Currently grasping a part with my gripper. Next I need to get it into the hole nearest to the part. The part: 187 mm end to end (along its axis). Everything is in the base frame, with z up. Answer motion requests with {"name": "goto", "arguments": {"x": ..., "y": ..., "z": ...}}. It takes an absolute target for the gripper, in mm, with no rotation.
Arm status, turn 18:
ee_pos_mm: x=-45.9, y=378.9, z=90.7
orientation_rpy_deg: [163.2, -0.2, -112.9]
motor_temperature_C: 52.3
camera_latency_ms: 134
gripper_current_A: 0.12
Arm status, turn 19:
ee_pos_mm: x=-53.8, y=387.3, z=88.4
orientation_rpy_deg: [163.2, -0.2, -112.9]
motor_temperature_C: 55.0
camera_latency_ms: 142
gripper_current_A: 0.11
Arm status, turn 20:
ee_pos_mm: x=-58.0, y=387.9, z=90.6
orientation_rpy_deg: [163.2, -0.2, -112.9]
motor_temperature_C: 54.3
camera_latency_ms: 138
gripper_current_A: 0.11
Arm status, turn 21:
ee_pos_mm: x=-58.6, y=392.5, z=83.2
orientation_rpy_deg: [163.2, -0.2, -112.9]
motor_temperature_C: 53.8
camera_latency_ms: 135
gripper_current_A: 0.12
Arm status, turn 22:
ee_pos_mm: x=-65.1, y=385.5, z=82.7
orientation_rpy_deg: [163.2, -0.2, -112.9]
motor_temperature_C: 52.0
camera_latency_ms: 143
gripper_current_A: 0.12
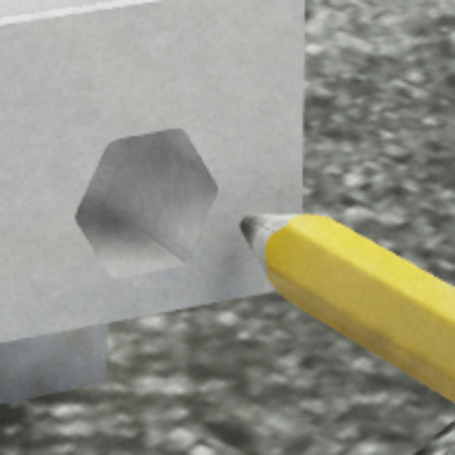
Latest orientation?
[163.2, -0.2, -112.9]
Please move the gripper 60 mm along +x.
{"name": "goto", "arguments": {"x": -5.1, "y": 385.5, "z": 82.7}}
